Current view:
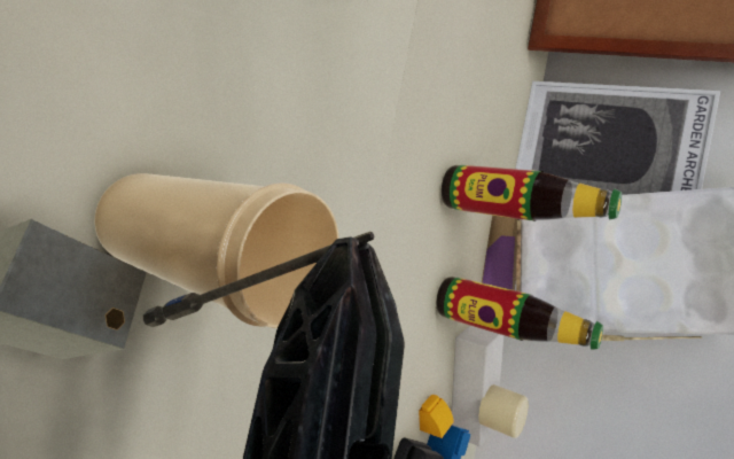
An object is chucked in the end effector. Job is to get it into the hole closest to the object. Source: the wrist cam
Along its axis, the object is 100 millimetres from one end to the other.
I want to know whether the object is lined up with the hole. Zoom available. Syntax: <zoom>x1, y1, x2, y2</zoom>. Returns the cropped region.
<zoom>80, 240, 230, 390</zoom>
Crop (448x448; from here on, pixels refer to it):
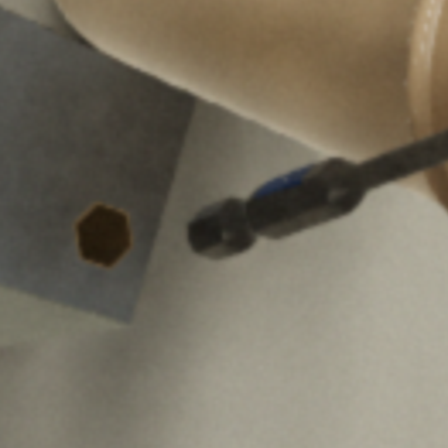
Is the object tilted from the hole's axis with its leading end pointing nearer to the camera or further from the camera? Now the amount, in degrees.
1.6 degrees further
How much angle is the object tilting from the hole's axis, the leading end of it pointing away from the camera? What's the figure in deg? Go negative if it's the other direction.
1.6
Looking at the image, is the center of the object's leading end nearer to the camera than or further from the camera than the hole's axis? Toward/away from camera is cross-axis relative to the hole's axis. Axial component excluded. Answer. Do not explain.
Further
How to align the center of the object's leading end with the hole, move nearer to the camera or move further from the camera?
Nearer
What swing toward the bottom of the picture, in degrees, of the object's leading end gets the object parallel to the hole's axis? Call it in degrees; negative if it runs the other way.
-6.4
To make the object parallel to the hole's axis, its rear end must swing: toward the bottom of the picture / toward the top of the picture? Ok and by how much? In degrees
6.4 degrees down
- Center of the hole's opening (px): [104, 235]
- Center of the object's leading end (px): [206, 235]
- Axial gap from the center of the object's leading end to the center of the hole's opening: 13.6 mm
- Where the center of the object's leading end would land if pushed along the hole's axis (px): [135, 249]
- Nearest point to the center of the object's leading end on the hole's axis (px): [175, 220]
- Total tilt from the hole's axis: 6.6 degrees
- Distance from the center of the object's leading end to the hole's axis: 4.8 mm
